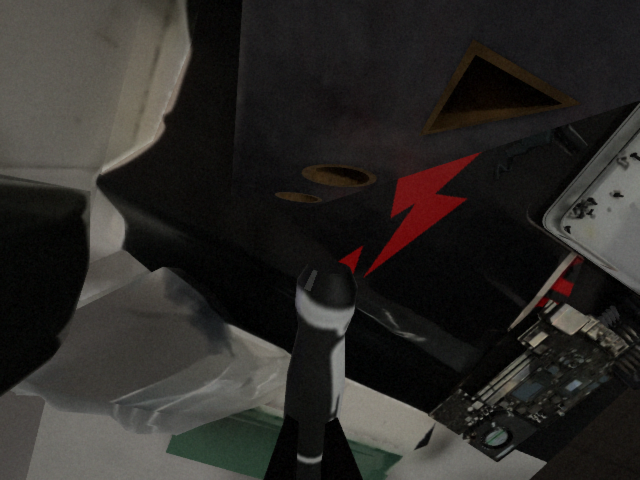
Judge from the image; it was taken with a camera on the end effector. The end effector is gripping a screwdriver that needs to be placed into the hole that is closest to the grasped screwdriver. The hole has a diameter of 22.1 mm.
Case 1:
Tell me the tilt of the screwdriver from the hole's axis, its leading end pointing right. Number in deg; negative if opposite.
0.8
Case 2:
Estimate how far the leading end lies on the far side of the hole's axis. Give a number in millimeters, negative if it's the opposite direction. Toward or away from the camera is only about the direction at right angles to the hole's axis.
-9
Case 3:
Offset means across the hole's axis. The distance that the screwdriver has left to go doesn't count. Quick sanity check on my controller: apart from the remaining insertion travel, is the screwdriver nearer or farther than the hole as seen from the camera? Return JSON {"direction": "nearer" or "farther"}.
{"direction": "nearer"}
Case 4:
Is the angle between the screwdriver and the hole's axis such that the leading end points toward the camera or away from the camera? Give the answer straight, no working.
toward
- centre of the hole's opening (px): (338, 177)
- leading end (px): (329, 266)
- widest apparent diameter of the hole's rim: 61 px
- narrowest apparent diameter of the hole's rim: 18 px
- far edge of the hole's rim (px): (337, 185)
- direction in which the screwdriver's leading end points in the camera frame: [0.11, -0.97, -0.20]
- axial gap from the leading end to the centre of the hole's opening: 32 mm
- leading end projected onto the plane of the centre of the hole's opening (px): (339, 169)
